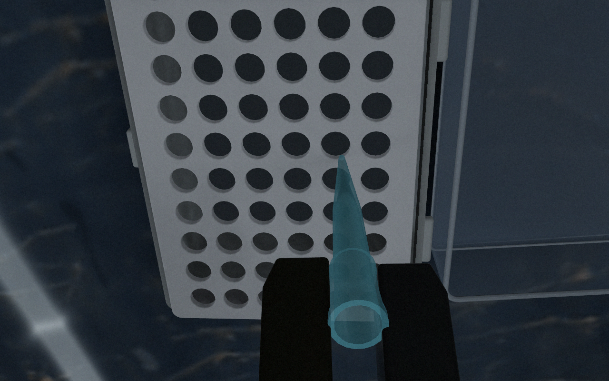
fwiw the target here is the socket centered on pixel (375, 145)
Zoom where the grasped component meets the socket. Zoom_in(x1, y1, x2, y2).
zoom_in(270, 100, 420, 250)
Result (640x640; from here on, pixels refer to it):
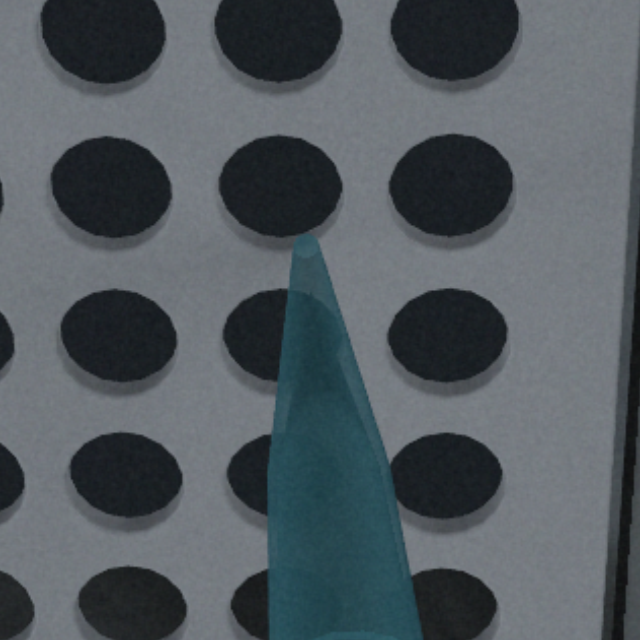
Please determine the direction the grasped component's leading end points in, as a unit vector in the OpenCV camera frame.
[0.02, -0.42, 0.91]
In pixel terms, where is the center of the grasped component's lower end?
(306, 246)
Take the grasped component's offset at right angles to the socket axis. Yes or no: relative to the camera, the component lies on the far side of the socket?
Yes
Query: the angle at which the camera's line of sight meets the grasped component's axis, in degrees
22°
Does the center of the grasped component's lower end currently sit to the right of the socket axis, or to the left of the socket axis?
Left
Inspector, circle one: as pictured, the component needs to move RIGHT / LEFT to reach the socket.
Right
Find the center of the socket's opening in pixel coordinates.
(451, 193)
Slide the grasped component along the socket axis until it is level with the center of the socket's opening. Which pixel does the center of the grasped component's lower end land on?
(306, 234)
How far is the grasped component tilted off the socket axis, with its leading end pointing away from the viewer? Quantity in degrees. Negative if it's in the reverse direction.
5
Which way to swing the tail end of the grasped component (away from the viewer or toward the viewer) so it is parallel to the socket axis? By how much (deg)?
Away, 5°
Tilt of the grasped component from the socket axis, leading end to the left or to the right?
Left
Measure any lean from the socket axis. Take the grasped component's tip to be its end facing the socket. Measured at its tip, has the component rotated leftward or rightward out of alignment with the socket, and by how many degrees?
Leftward, 3°
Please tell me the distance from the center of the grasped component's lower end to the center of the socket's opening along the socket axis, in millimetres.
1.6 mm
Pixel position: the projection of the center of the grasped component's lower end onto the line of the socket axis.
(452, 204)
